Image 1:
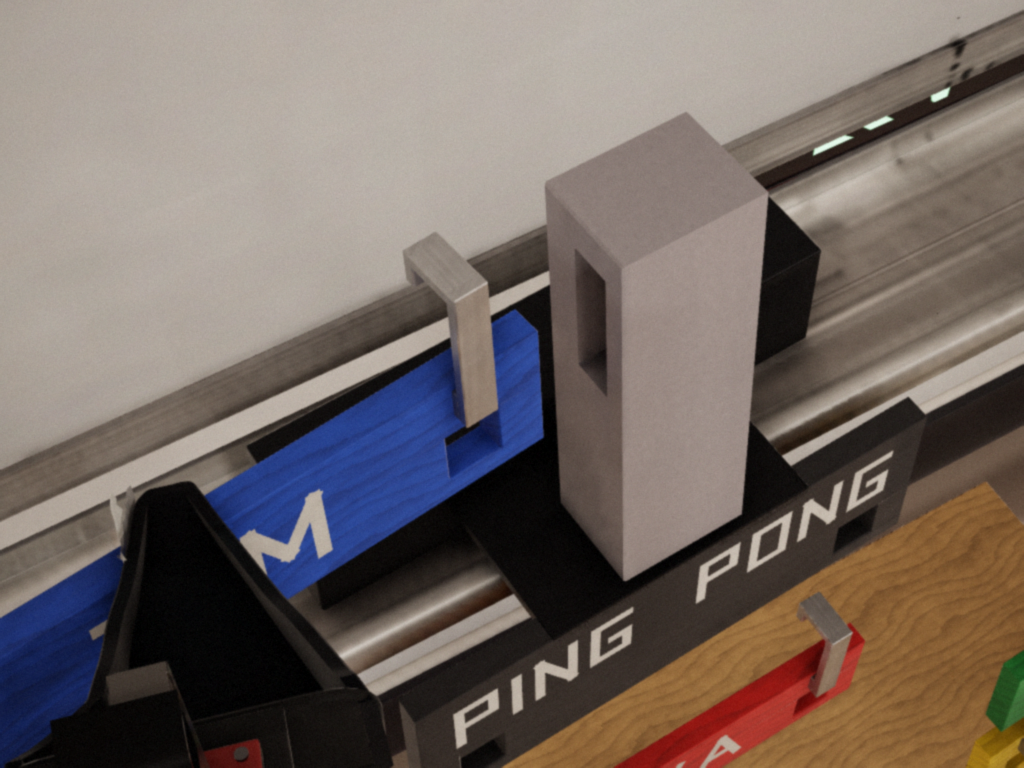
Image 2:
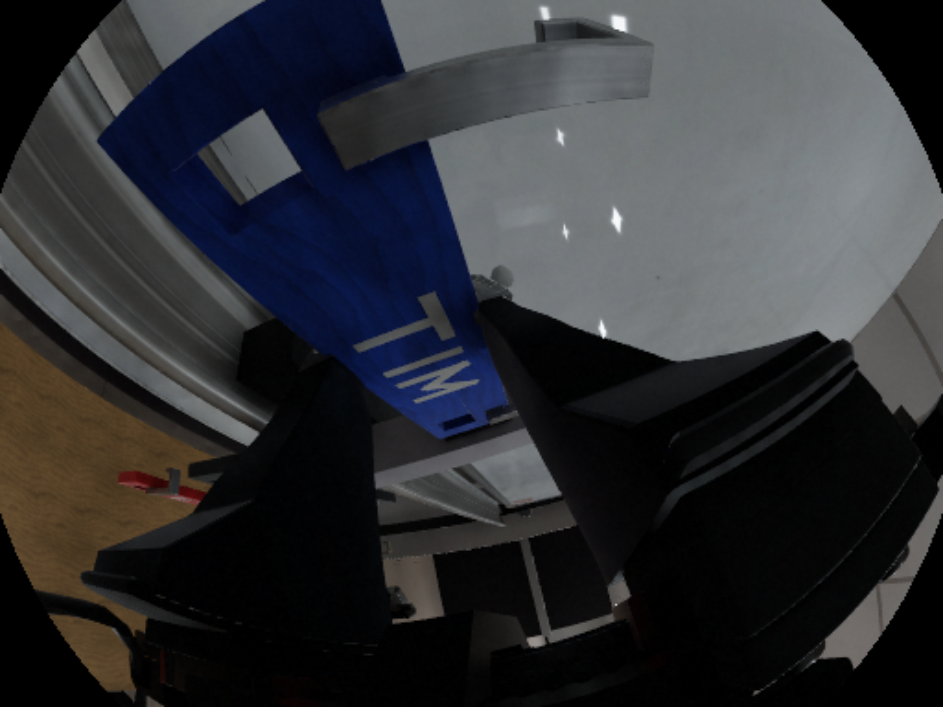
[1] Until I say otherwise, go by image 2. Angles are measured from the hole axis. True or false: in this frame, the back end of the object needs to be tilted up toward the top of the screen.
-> True
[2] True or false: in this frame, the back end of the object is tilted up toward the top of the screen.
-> False
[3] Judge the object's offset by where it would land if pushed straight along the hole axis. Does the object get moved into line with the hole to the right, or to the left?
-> left
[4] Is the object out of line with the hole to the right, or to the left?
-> right
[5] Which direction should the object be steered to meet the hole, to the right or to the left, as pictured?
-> It should be steered to the left.
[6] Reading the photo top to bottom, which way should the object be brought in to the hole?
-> Toward the top
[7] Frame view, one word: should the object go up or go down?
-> up
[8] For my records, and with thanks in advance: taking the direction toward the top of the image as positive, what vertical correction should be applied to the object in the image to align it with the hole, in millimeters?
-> +4.9 mm
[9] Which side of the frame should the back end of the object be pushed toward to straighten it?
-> Left
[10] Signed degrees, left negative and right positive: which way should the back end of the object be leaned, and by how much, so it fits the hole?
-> -2°
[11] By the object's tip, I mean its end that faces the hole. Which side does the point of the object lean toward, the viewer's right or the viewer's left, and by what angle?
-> The viewer's left, 2°
